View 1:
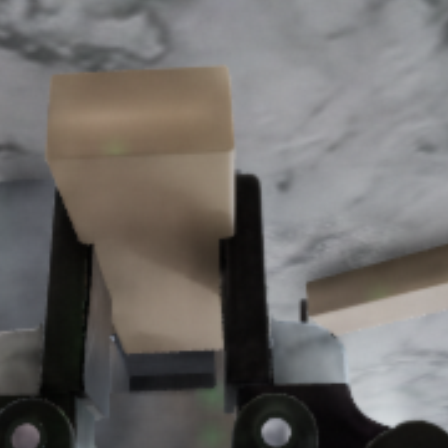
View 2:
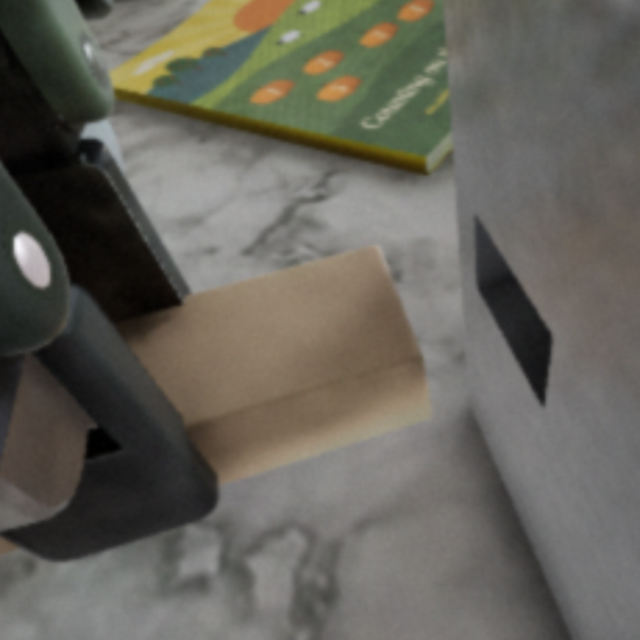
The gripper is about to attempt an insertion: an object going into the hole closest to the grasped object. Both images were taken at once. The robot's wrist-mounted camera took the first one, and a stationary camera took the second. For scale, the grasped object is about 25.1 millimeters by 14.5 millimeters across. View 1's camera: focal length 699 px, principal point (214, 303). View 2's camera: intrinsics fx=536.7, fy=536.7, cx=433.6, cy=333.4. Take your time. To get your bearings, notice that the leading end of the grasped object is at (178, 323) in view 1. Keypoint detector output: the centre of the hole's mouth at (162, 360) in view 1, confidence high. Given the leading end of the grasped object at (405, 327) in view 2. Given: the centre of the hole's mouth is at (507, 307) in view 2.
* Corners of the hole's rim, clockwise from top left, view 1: (110, 333), (213, 328), (216, 388), (108, 392)
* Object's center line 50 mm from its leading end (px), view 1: (157, 208)
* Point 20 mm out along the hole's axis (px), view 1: (153, 330)
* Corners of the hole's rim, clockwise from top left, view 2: (474, 210), (553, 336), (543, 410), (476, 286)
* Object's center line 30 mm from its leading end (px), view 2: (206, 385)
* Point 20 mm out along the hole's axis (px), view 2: (373, 346)
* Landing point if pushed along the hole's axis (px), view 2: (494, 301)
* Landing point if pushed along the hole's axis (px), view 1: (182, 344)

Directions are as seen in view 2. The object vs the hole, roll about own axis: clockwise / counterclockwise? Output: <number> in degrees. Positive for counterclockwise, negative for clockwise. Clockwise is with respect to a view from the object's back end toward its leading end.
1

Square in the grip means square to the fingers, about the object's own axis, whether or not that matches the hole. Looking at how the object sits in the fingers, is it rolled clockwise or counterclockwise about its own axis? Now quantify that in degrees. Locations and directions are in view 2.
Counterclockwise, 2 deg

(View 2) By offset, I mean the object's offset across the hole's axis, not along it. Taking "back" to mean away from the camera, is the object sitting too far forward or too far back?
too far back

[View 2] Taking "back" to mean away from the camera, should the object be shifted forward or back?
forward
